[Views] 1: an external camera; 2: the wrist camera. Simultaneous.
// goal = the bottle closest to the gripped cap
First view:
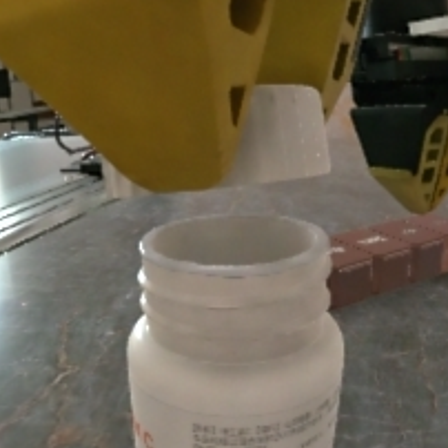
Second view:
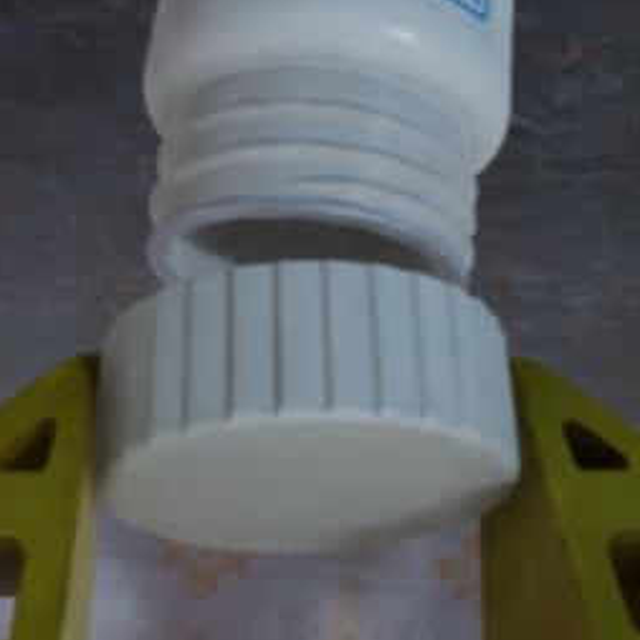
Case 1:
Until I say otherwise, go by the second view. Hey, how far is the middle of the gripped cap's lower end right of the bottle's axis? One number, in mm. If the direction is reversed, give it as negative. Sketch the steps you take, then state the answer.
Leading end at (304, 356), bottle at (305, 277)
Gap along the axis ≈ 9.9 mm
Pushed straight on, it lands at (314, 269)
Its miss has a component of 8.1 px right
Scale that way ≈ 9.09 px/mm
Offset = 8.1 / 9.09 = 0.9 mm
Answer: 0.9
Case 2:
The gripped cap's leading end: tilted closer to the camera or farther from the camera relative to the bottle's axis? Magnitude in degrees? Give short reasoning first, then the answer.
If it were straight, the gripped cap would be seen about 72° from end-on
It's seen about 66° from end-on
Its back end leans 72 - 66 = 6° closer to the camera, so its leading end points farther from the camera
Answer: 6 deg farther
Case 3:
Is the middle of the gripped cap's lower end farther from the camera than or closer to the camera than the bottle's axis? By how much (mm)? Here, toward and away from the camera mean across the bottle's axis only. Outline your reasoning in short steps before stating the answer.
The second view: leading end at (304, 356), bottle at (305, 277)
The first view: leading end at (218, 182), bottle at (233, 236)
Let g be the gap along the axis, d the offset away from the second view's camera, and s the offset to the right in the second view
s ≈ 0.9 mm
In the second view it looks 8.2 mm out along the axis: 0.93 g + 0.37 d = 8.2
In the first view it looks -2.4 mm across the axis (right is positive): 0.95 d + 0.31 s = -2.4
Solving: g = 9.9 mm, d = -2.8 mm
Answer: 2.8 mm closer
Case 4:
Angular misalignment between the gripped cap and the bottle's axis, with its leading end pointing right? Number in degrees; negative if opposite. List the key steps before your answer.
Leading end at (304, 356)
10 mm back along its center line: (307, 449)
If it were straight, that would be at (293, 451)
The difference has a component of 12.9 px right
At about 9.95 px/mm, that's 12.9 / 9.95 = 1.3 mm
Its back end leans asin(1.3 / 10) = 7° that way, so its leading end points left
Answer: -7
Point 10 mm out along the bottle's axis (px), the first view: (231, 183)
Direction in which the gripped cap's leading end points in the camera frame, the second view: [-0.03, -0.83, 0.56]
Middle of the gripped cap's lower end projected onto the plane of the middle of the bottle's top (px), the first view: (220, 234)
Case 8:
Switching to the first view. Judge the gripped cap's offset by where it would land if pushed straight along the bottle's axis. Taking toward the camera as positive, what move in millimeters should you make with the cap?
1.7 mm
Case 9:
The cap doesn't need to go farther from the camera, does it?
No, it doesn't.
